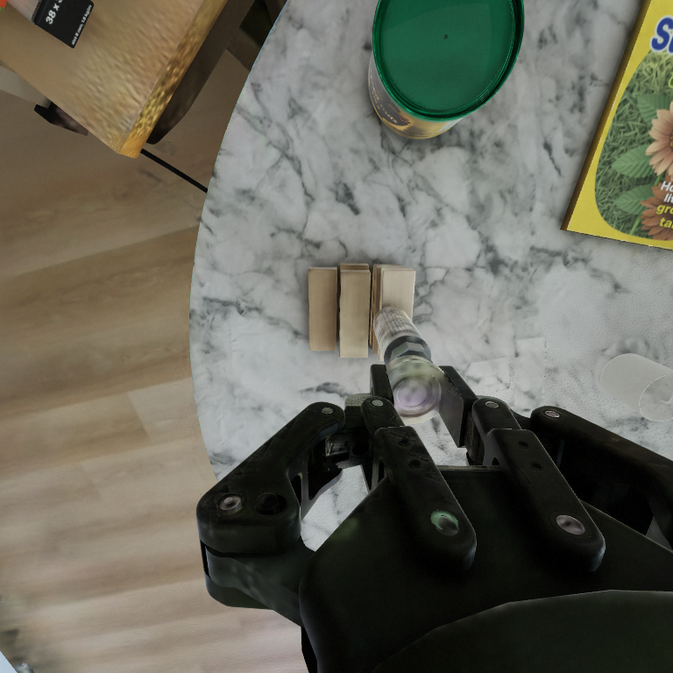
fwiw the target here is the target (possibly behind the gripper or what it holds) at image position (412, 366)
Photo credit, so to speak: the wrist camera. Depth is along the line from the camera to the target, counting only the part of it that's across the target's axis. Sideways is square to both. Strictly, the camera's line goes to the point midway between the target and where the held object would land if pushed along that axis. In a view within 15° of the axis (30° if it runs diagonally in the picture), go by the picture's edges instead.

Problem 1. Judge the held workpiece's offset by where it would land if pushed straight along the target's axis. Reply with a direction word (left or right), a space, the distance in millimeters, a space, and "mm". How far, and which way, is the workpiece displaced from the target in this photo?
left 4.8 mm

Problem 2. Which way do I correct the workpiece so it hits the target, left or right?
right

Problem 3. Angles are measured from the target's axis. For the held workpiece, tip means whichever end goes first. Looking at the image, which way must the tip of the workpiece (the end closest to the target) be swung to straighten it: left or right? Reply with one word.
left

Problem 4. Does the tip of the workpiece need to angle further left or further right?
Further left

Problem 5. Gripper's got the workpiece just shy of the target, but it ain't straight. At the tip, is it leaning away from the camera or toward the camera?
Toward

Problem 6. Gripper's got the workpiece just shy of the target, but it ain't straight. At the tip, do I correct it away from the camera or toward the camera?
Away

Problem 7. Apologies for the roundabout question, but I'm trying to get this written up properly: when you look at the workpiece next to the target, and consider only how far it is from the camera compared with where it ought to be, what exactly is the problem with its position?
It's too close to the camera
